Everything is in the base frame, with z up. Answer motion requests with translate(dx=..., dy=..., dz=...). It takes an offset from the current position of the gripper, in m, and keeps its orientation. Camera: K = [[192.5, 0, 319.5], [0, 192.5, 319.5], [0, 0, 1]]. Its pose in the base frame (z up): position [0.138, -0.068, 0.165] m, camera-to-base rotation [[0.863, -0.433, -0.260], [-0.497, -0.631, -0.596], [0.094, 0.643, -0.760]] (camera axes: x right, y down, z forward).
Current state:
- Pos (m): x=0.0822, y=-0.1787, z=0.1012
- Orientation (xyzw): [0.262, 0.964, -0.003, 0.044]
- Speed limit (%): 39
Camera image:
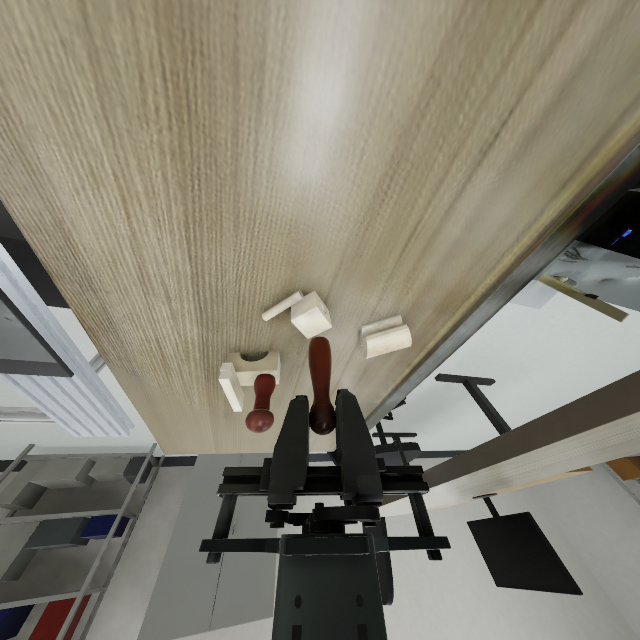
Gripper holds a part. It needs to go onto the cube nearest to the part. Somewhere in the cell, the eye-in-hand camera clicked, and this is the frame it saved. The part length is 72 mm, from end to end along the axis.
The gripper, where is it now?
x=0.0822, y=-0.1787, z=0.1012
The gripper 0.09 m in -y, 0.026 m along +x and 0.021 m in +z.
translate(dx=0.0260, dy=-0.0900, dz=0.0210)
